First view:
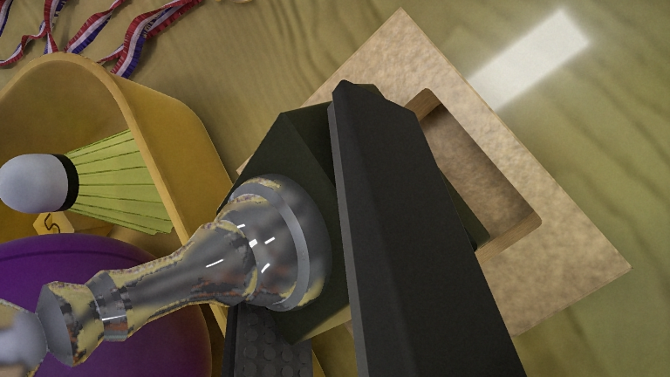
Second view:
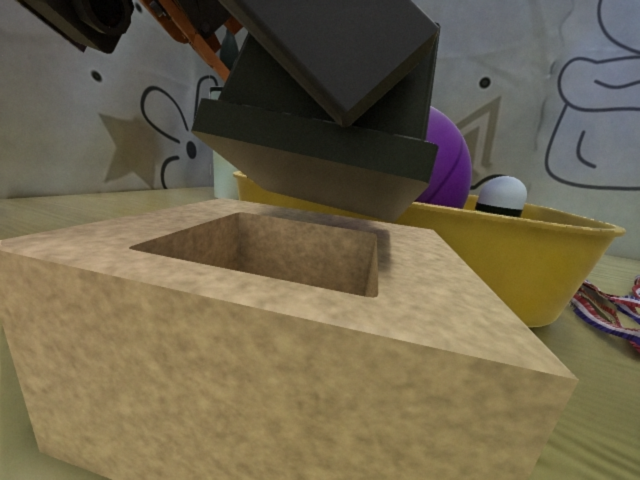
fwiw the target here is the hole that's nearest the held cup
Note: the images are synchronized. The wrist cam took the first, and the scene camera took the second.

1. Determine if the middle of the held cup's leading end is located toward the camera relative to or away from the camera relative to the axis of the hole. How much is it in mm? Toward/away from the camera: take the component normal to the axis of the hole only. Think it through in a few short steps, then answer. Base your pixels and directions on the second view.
Leading end at [317, 188], hole at [282, 239]
Gap along the axis ≈ 14.5 mm
Pushed straight in, it lands at [312, 235]
Its miss has a component of 6.2 px away from the camera
Scale that way ≈ 0.98 px/mm
Offset = 6.2 / 0.98 = 6.3 mm
Answer: 6.3 mm away
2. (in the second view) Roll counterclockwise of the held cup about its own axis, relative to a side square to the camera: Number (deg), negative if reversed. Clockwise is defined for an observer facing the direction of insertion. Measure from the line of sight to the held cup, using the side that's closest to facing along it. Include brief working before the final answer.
Across its leading end, its midline runs from [237, 168] to [406, 209]
Square to the camera, that would run from [230, 162] to [400, 212]
So it's rolled about 13° clockwise
Answer: -13
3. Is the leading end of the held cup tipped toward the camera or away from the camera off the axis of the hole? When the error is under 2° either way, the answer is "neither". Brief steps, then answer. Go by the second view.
If it were straight, the held cup would be seen about 85° from end-on
It's seen about 104° from end-on
Its rear end leans 104 - 85 = 19° away from the camera, so its leading end points toward the camera
Answer: toward
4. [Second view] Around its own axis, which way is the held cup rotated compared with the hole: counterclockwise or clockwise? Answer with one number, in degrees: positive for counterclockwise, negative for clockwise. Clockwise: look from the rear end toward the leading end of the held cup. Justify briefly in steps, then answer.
Across its leading end, its midline runs from [237, 168] to [406, 209]
Matched to the hole, that would run from [237, 168] to [406, 209]
So it's rolled about 0°
Answer: 0
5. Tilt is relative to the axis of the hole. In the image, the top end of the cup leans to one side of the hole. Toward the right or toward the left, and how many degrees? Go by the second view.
Toward the right, 11°
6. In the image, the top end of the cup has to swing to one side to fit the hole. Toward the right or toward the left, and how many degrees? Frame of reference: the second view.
Toward the left, 11°
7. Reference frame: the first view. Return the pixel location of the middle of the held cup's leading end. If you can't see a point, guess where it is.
[374, 204]
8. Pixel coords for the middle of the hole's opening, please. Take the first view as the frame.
[419, 200]
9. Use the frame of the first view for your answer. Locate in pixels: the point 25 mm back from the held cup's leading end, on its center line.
[314, 227]
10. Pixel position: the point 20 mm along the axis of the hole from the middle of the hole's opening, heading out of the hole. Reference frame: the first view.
[405, 207]
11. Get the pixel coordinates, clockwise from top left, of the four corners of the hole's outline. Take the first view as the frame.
[317, 183], [427, 85], [545, 222], [412, 311]
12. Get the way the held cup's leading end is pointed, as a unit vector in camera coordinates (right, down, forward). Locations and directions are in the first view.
[0.66, -0.19, 0.73]
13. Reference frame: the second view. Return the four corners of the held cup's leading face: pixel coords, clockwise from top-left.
[187, 129], [431, 183], [393, 222], [264, 190]
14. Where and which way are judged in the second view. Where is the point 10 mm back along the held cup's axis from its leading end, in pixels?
[326, 155]
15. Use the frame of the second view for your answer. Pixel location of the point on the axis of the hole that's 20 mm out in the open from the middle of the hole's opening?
[288, 165]
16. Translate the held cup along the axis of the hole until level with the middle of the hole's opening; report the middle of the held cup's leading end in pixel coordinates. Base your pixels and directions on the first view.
[387, 200]
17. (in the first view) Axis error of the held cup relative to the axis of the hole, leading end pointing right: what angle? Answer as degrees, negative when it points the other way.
19
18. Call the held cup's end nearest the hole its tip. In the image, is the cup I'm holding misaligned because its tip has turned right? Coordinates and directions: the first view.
Yes
